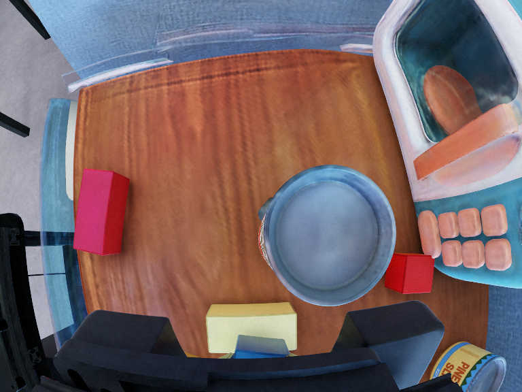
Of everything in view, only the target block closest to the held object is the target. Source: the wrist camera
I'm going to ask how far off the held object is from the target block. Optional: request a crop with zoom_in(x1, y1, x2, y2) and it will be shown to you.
zoom_in(160, 192, 360, 392)
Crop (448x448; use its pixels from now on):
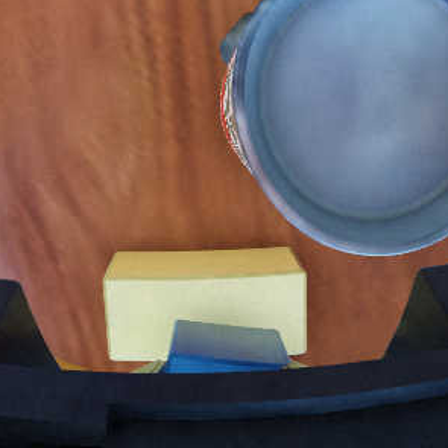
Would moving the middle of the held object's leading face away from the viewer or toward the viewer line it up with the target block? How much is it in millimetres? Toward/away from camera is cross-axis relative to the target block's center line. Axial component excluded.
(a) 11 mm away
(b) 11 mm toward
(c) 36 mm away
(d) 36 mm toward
b
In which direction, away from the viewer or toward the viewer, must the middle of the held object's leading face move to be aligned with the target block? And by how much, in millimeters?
11 mm toward
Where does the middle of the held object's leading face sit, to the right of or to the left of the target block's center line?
right
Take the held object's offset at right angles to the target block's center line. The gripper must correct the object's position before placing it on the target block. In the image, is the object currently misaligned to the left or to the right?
To the right
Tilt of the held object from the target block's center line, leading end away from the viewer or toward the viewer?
away
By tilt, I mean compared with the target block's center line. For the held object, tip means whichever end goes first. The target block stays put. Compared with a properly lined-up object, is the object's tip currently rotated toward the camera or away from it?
The tip is rotated 4° away from the camera.
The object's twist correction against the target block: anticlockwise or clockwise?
The twist correction is anticlockwise.
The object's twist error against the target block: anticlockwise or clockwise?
The twist error is clockwise.
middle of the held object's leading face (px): (220, 371)
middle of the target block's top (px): (206, 319)
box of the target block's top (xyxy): [101, 270, 307, 361]
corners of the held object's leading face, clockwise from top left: (174, 317), (280, 328), (265, 420), (163, 410)
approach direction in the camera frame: [-0.05, 0.13, 0.99]
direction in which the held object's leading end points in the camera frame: [-0.03, 0.21, 0.98]
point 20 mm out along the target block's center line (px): (207, 346)
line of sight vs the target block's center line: 22 deg
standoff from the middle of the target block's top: 15 mm
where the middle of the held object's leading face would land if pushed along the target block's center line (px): (218, 350)
